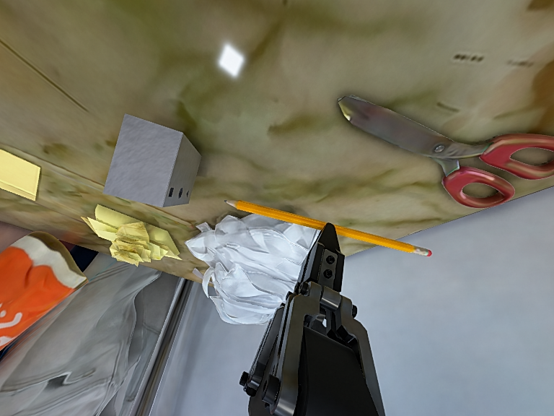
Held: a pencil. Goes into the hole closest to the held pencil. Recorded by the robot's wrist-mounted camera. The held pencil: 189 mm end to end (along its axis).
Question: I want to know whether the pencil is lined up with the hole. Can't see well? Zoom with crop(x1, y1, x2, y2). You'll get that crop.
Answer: crop(140, 130, 270, 260)
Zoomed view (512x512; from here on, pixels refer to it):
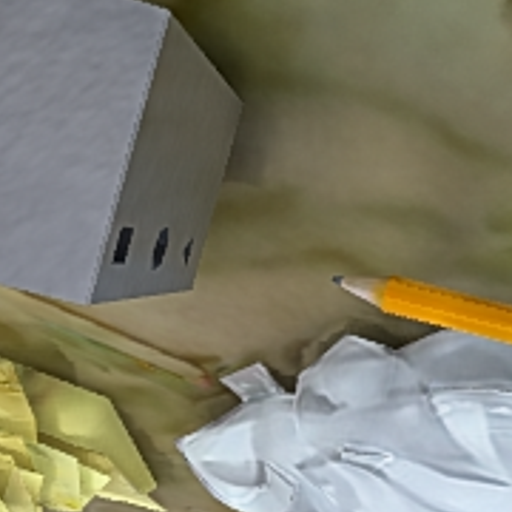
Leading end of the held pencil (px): [332, 278]
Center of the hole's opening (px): [160, 248]
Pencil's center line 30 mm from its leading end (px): [474, 315]
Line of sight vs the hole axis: 76°
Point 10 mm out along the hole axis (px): [213, 262]
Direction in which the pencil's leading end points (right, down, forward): [-0.96, -0.25, -0.10]
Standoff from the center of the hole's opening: 33 mm
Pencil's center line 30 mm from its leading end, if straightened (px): [472, 316]
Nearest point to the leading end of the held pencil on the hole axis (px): [328, 292]
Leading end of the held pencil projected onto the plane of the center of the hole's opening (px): [164, 233]
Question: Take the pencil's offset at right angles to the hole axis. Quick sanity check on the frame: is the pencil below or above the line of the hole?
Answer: Above
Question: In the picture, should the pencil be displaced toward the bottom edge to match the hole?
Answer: Yes
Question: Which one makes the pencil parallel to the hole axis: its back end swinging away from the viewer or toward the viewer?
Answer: Away
